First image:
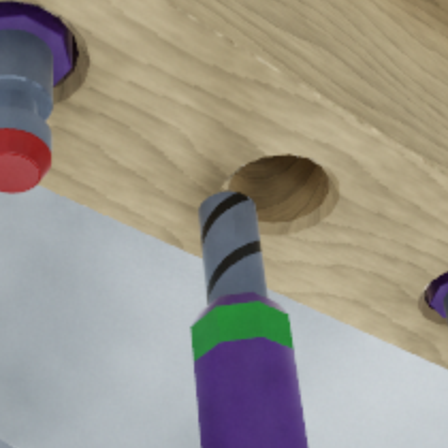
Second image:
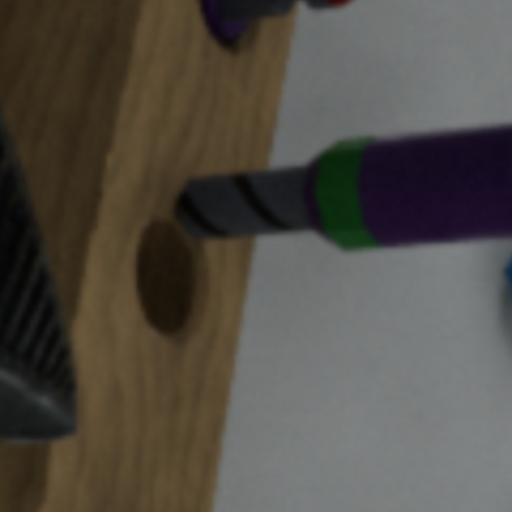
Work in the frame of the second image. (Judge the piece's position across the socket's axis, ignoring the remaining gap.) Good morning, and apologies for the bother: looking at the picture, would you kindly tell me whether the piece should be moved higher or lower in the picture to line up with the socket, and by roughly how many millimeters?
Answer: Lower, by 9.2 mm
